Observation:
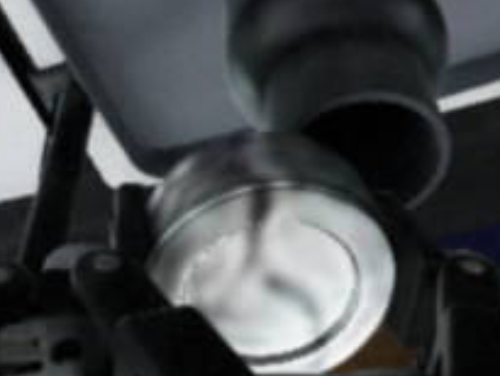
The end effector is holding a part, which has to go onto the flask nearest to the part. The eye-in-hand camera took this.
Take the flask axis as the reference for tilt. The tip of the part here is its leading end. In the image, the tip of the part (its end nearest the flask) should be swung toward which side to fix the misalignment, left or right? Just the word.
right

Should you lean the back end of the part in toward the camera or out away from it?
away

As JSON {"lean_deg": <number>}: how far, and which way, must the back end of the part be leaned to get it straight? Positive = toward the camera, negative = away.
{"lean_deg": -15}

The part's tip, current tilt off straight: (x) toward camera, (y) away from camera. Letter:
y

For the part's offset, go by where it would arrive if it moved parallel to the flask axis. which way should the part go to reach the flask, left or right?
right

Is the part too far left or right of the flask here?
left
